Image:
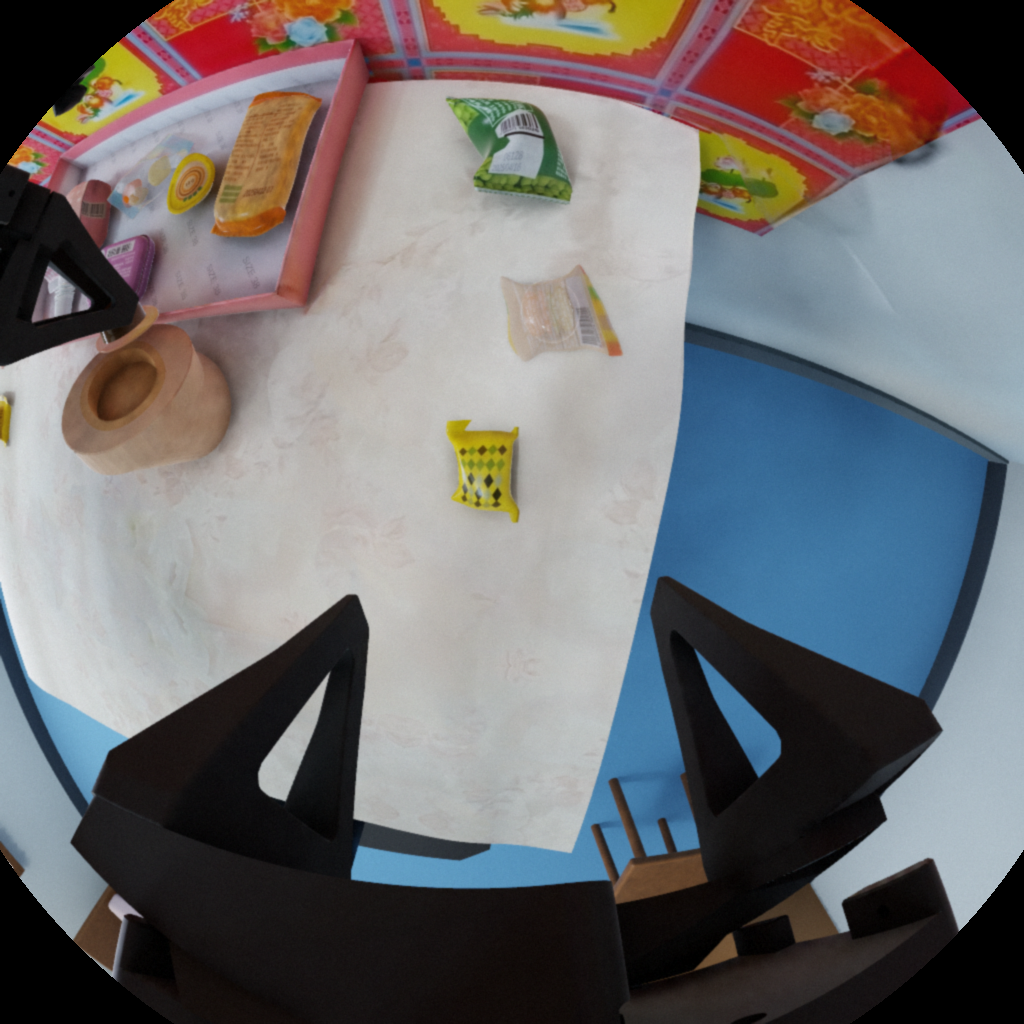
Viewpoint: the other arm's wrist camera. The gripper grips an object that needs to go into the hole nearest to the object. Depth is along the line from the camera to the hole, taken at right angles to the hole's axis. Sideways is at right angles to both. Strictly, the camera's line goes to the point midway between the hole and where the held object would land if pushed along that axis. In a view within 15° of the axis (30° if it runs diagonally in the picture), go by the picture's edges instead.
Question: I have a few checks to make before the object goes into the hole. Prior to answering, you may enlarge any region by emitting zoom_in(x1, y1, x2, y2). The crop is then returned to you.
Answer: zoom_in(10, 250, 260, 500)
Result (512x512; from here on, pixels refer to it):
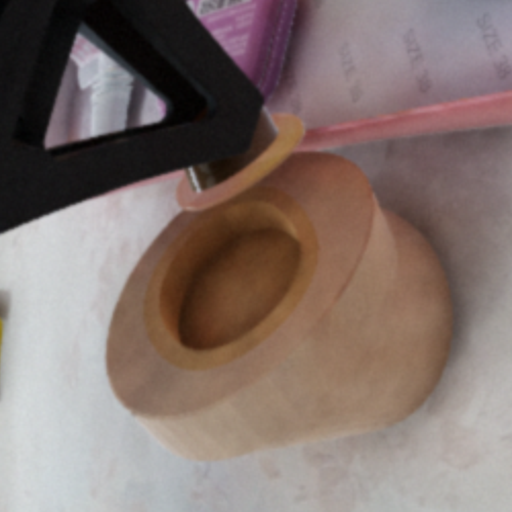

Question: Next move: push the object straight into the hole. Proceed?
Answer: No. Tilt the object's tail end 3° down in the image and 13° towards the camera, pivoting on its leading end. Move the object 16.8 mm down in the image and 24.0 mm towards the camera. Then slide it straight in.
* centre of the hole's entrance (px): [229, 269]
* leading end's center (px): [241, 159]
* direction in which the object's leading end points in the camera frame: [-0.08, 0.57, 0.82]
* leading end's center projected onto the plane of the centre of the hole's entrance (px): [256, 187]
